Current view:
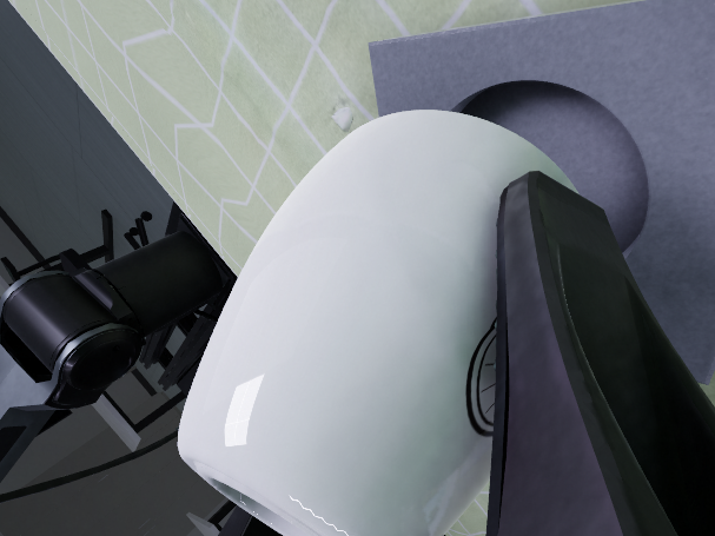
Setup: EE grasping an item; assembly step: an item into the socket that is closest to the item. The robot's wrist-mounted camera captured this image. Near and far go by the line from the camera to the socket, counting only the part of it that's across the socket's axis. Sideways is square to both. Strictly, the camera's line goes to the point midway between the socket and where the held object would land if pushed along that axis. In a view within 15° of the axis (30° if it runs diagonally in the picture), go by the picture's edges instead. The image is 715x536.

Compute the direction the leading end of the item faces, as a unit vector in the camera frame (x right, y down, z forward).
[0.44, -0.67, 0.59]

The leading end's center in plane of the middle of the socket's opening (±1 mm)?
No

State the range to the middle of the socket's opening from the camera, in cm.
15.0 cm

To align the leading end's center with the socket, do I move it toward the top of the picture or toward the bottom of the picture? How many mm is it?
Down, 5.1 mm

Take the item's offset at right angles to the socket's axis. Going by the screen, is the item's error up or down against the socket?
The error is up on the screen.

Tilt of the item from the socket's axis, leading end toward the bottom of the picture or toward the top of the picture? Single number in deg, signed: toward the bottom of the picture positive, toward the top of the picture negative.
-13

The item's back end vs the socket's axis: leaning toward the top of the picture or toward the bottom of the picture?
Down

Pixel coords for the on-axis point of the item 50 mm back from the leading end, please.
(352, 393)

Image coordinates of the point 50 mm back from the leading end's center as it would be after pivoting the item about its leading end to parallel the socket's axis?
(315, 355)

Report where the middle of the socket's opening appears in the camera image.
(517, 202)

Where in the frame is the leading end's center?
(442, 246)

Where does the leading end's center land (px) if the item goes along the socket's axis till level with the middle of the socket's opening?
(507, 190)

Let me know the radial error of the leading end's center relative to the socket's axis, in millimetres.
5.1 mm
